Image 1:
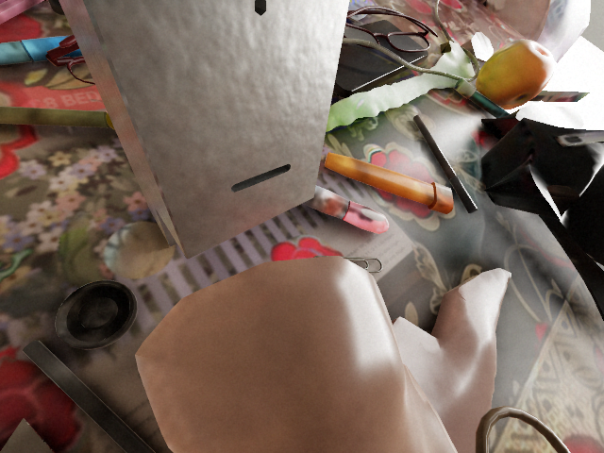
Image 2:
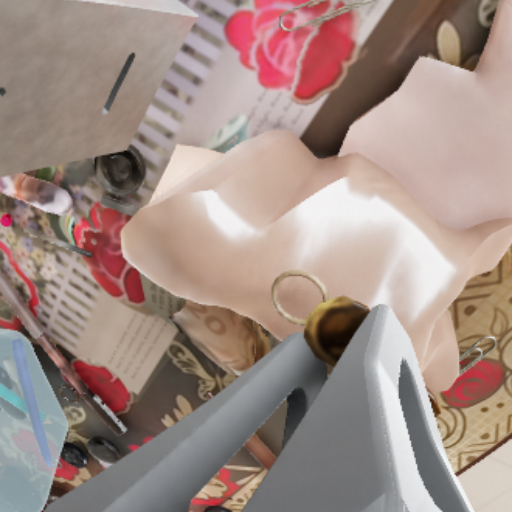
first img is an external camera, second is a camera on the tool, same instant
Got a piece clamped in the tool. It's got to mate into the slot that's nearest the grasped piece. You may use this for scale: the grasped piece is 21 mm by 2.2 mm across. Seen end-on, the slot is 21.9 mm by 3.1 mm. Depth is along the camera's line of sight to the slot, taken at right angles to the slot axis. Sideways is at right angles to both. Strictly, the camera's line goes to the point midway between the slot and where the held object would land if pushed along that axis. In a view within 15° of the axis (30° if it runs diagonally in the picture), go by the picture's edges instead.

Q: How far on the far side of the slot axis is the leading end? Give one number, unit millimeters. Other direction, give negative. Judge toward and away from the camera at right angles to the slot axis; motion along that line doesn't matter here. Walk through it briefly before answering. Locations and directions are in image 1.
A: Image 1: leading end at (482, 418), slot at (262, 177)
Image 2: leading end at (276, 278), slot at (118, 84)
Let g be the gap along the axis, d the offset away from image 1's camera, and s the offset downward in image 1
s ≈ 3.9 mm
In image 1 it looks 48.5 mm out along the axis: 0.75 g + 0.66 d - 0.02 s = 48.5
In image 2 it looks 9.2 mm across the axis (down is positive): -0.88 d + 0.47 s = 9.2
Solving: g = 72.1 mm, d = -8.4 mm
Answer: -8.4

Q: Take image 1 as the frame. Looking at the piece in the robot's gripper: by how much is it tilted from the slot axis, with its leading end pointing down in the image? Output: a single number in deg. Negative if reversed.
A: -3
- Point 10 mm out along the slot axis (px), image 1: (281, 195)
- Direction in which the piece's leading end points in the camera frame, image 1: [-0.61, -0.67, 0.42]
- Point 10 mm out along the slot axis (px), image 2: (138, 103)
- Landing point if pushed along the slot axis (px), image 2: (96, 107)
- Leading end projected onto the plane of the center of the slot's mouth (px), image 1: (239, 172)
